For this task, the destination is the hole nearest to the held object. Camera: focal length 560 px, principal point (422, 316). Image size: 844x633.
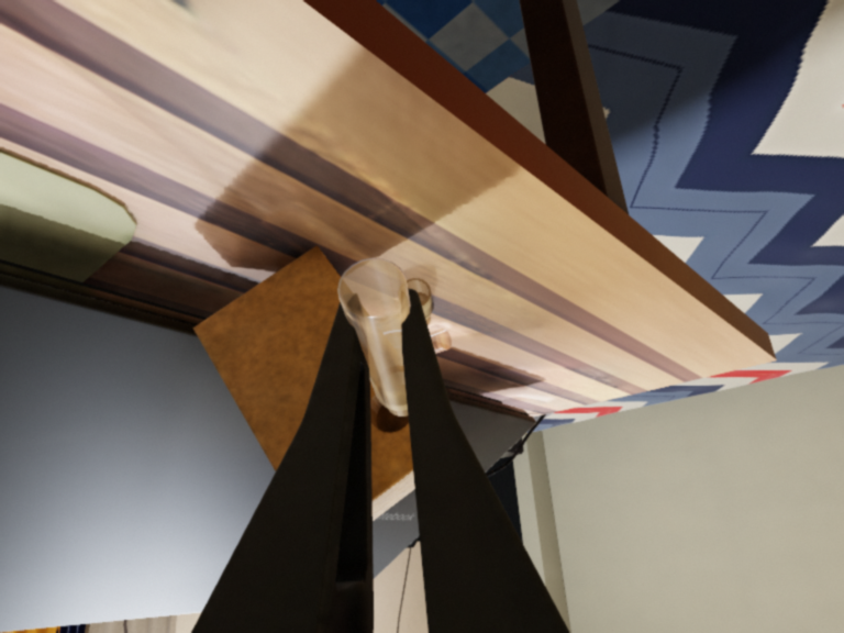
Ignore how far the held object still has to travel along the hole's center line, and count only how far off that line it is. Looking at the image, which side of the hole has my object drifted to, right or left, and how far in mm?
Right, 5.4 mm
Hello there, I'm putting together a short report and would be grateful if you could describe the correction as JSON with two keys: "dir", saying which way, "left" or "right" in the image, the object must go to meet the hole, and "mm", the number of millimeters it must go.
{"dir": "left", "mm": 5.4}
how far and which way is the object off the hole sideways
5.4 mm right
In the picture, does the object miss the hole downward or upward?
It misses upward in the picture.
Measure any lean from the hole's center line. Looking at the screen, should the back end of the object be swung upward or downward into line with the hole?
downward
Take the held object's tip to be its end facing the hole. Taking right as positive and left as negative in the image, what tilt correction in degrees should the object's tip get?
4.1°
